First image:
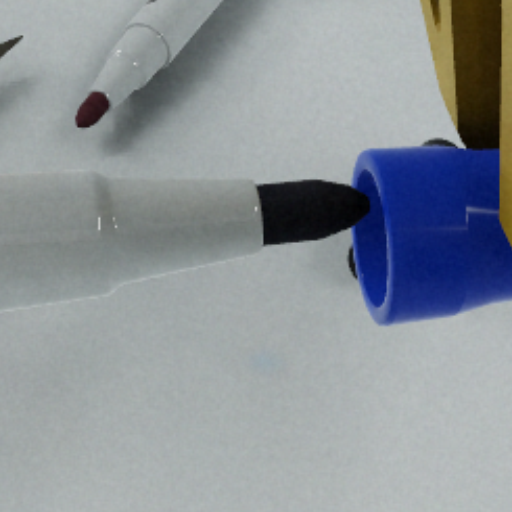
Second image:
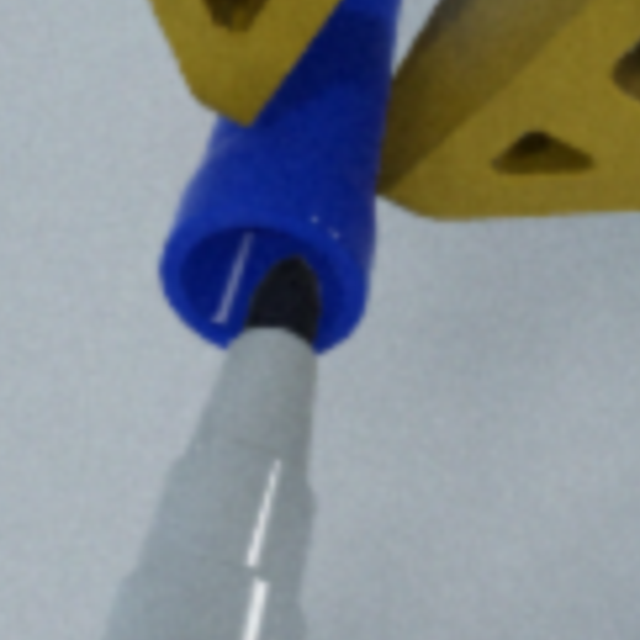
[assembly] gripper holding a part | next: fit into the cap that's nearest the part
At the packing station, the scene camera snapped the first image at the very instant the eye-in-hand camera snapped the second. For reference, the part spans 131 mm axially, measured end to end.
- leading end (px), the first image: [369, 203]
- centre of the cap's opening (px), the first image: [369, 238]
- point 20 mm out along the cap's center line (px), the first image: [110, 264]
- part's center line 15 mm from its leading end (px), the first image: [170, 225]
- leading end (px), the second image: [297, 261]
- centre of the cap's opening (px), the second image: [262, 289]
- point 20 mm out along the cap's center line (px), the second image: [205, 519]
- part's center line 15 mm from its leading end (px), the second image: [254, 433]
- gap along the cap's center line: 0.5 mm
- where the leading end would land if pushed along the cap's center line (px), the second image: [298, 255]
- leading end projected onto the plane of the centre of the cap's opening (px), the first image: [375, 203]
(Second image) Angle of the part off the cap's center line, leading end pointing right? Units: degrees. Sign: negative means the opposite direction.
0
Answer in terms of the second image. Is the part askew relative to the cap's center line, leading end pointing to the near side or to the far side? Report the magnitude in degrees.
1° to the near side
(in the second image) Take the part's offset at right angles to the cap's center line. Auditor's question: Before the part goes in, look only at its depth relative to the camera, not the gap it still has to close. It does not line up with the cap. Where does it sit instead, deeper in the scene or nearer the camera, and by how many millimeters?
Nearer the camera, 3.7 mm
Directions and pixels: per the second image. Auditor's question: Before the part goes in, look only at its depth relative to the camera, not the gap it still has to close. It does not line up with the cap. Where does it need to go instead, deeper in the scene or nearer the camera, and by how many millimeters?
Deeper in the scene, 3.7 mm
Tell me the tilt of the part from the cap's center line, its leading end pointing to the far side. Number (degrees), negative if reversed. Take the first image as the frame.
-1
